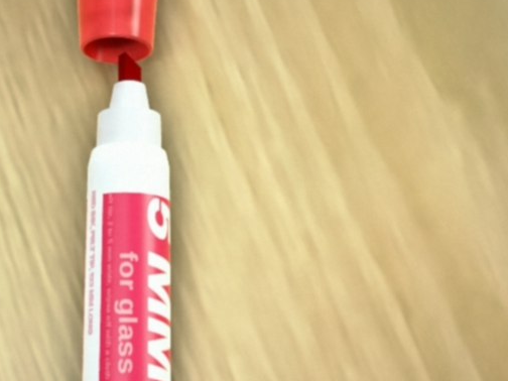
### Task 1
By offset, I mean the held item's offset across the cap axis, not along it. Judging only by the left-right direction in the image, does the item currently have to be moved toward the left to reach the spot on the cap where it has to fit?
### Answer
Yes
